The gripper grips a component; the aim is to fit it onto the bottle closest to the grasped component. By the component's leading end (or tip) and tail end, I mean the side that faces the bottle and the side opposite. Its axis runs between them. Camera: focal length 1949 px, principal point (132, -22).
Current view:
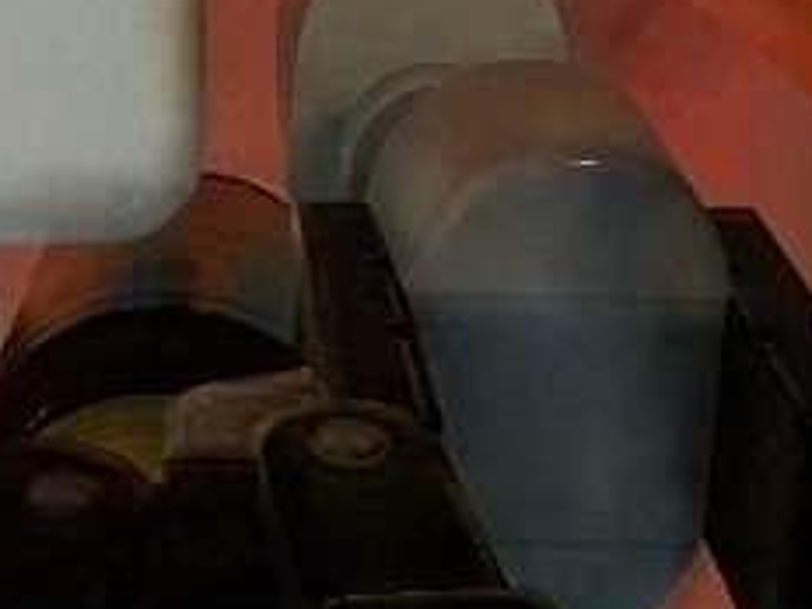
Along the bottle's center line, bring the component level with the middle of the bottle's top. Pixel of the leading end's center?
(500, 284)
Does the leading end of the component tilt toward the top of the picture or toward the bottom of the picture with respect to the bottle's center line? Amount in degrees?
11.2° up
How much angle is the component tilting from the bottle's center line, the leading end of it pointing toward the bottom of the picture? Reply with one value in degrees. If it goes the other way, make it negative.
-11.2
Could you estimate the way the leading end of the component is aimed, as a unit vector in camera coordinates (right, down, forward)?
[0.01, -0.29, 0.96]
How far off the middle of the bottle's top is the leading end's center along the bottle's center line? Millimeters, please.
Hard to tell when looking along the axis: probably 0 to 11 mm. A look from the side would settle it.
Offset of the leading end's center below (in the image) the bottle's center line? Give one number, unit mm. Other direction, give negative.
+9.3
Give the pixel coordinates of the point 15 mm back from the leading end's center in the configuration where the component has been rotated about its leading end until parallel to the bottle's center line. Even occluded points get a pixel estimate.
(533, 353)
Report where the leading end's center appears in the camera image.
(509, 303)
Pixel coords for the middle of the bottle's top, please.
(447, 182)
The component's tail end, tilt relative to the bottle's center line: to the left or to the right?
right
